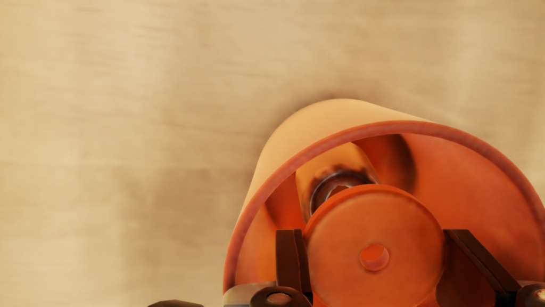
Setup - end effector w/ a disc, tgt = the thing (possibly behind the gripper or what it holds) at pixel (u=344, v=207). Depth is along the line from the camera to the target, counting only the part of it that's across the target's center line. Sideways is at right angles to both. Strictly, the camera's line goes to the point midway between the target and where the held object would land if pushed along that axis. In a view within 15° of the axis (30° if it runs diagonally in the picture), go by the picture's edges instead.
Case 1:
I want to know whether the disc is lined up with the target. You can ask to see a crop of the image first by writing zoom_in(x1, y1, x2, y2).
zoom_in(200, 47, 460, 307)
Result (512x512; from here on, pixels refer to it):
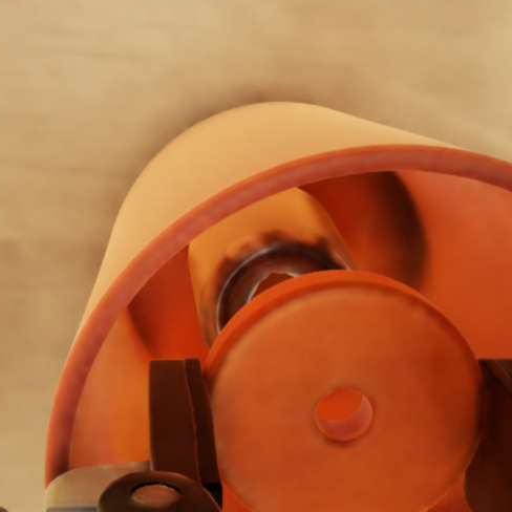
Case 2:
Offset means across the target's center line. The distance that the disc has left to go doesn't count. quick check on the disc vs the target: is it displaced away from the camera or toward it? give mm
away from the camera, 2 mm
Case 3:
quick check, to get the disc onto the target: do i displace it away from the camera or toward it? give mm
toward the camera, 2 mm
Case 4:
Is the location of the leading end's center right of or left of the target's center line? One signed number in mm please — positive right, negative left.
2
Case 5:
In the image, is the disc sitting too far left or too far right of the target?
Right
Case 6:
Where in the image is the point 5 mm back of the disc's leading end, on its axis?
(341, 408)
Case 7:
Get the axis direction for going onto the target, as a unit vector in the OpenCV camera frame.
[-0.03, -0.27, 0.96]
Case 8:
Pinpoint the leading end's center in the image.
(334, 394)
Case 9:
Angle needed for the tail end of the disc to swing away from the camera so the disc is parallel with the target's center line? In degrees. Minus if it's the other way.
1
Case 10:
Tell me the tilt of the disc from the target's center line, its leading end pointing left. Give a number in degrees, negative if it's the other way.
1
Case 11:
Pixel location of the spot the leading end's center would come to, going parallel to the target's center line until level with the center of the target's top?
(303, 322)
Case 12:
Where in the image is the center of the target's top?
(285, 316)
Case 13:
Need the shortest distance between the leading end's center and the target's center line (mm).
3
